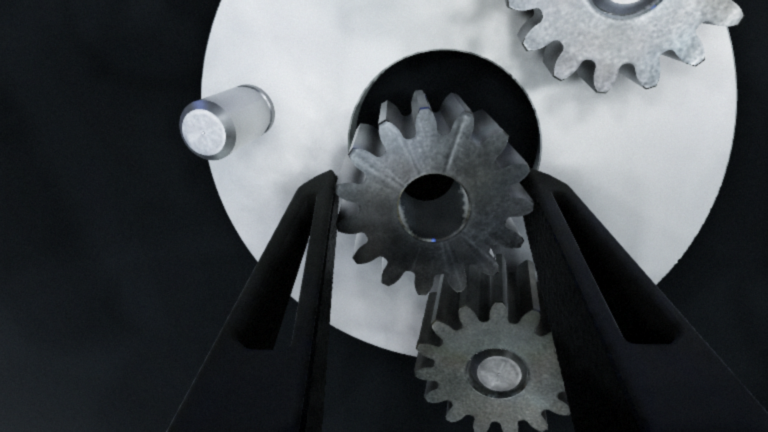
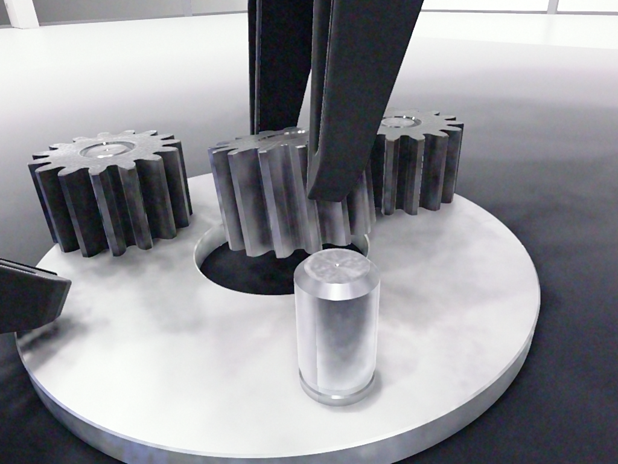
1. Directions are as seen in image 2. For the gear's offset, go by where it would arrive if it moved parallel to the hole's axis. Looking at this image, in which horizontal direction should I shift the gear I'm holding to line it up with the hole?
To the left.

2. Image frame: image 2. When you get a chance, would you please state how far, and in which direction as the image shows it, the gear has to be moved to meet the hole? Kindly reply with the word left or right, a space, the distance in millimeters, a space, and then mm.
left 5.6 mm

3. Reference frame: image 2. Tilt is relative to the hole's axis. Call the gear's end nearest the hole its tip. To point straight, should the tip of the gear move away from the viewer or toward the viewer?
away

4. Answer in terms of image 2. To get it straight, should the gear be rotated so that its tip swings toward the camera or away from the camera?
Away from the camera

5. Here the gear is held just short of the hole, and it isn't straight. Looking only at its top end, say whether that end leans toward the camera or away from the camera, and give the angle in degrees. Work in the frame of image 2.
Away from the camera, 9°

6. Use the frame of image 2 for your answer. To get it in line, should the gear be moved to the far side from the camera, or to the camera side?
To the far side from the camera, 1.3 mm.

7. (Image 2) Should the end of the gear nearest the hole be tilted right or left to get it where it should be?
left
